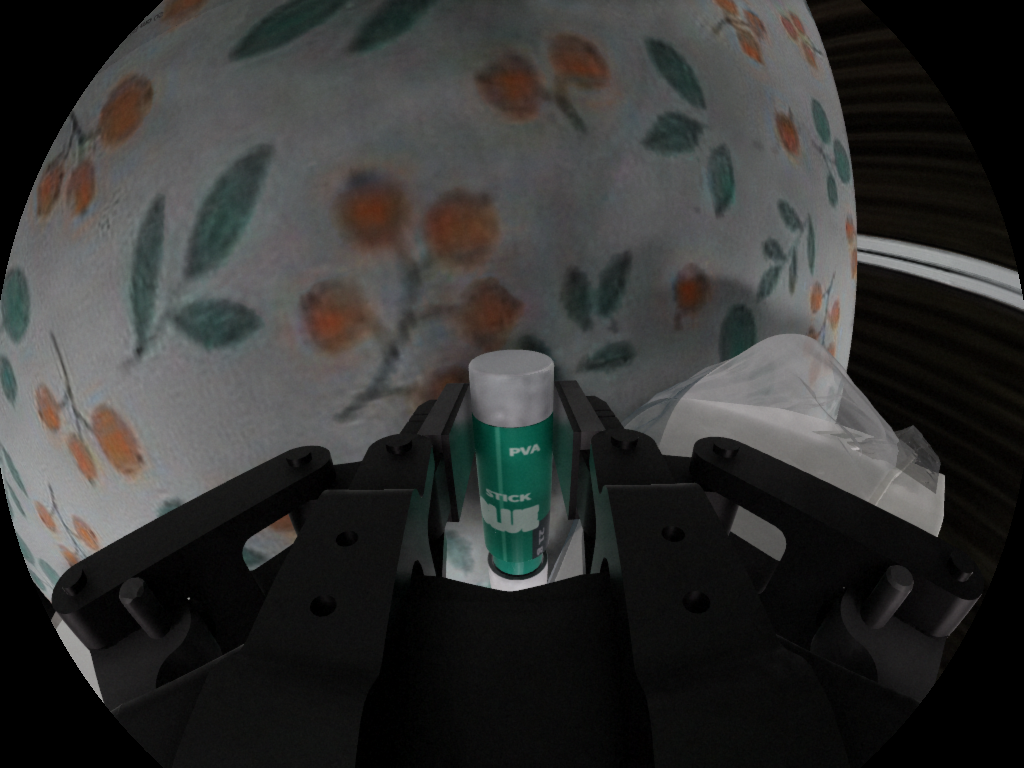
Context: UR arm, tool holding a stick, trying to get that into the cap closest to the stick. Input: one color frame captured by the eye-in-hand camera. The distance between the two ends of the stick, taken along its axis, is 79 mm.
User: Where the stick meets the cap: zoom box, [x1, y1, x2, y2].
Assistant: [370, 370, 640, 640]
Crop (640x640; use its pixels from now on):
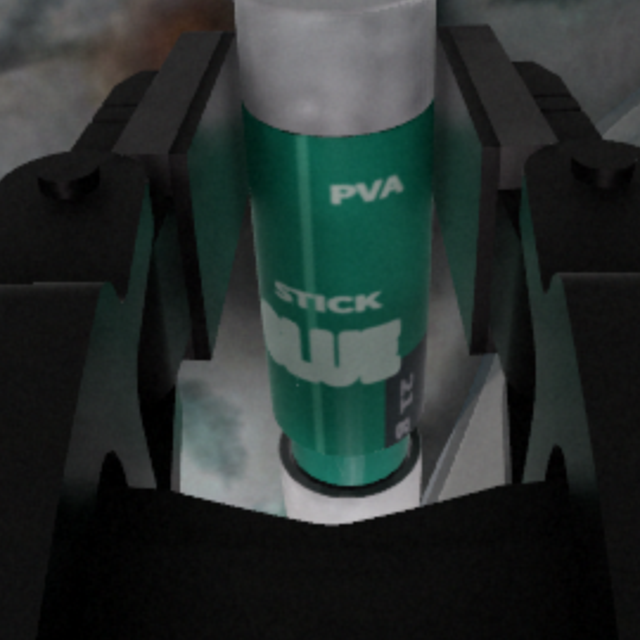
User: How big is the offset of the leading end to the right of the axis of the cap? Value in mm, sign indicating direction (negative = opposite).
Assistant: 0.0
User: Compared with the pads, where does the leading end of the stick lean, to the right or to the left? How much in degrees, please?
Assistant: 0°
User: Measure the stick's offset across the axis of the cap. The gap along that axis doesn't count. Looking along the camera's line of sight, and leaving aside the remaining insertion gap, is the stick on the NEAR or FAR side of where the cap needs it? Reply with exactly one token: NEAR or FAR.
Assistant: NEAR
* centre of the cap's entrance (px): (349, 443)
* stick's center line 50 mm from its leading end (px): (341, 191)
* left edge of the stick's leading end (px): (290, 443)
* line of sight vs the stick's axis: 41°
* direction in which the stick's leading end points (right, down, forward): [0.03, 0.93, 0.37]
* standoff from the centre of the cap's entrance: 2.6 mm
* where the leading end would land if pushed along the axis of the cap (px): (350, 451)
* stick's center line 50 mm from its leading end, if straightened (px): (338, 188)
